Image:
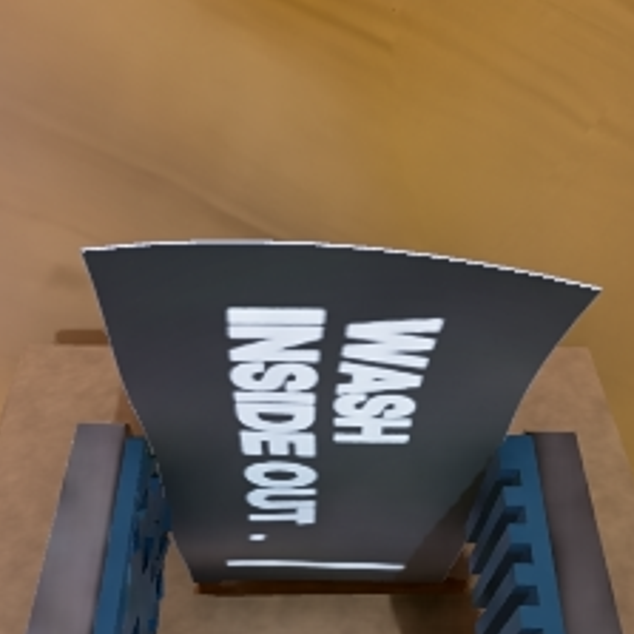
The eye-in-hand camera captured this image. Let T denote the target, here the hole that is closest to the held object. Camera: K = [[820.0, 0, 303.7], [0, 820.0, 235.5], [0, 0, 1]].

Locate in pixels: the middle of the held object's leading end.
(317, 580)
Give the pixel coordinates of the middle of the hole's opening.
(332, 581)
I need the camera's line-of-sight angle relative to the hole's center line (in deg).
28
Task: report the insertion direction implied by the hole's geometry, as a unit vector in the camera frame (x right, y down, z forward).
[0.00, 0.77, 0.64]
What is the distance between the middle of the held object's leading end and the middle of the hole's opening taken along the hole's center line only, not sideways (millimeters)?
0.3
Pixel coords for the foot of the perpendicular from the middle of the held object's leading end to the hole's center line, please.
(332, 580)
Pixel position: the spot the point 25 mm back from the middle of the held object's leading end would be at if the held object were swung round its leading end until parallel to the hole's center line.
(320, 491)
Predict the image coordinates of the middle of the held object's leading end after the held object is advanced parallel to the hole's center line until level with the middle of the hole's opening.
(317, 581)
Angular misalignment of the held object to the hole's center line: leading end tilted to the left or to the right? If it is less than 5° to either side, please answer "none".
none
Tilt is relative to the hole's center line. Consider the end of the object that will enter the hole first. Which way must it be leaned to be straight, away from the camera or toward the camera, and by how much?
Toward the camera, 12°
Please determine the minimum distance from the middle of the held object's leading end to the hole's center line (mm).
2.3
